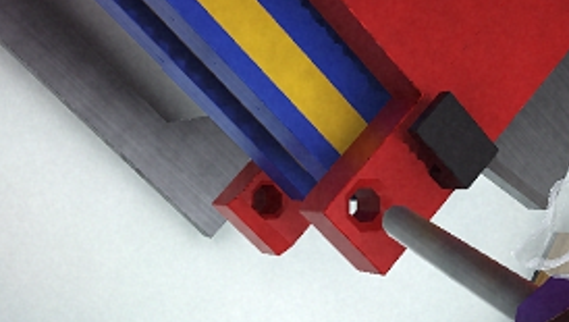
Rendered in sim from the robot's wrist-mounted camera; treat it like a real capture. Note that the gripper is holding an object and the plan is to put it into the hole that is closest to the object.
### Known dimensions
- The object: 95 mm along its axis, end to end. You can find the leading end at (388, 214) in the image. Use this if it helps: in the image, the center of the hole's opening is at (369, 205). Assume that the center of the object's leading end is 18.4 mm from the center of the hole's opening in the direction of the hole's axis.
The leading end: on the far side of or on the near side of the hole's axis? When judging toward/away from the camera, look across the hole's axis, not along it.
Near side
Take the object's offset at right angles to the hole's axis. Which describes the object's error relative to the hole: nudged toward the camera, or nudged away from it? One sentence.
It's nudged toward the camera.
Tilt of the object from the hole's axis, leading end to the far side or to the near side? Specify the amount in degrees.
Far side, 7 deg
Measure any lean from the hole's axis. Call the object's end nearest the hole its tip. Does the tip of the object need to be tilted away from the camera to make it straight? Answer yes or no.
no
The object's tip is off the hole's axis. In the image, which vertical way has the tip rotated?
Up
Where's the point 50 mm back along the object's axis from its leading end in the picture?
(501, 289)
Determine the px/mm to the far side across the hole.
4.1
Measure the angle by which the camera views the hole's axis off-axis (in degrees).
27 deg
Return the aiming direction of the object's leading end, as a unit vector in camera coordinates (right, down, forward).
[-0.36, -0.29, 0.89]
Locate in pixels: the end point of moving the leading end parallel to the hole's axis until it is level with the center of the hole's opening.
(347, 212)
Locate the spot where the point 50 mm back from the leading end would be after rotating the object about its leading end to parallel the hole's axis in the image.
(541, 225)
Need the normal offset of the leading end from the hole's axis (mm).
5.4 mm
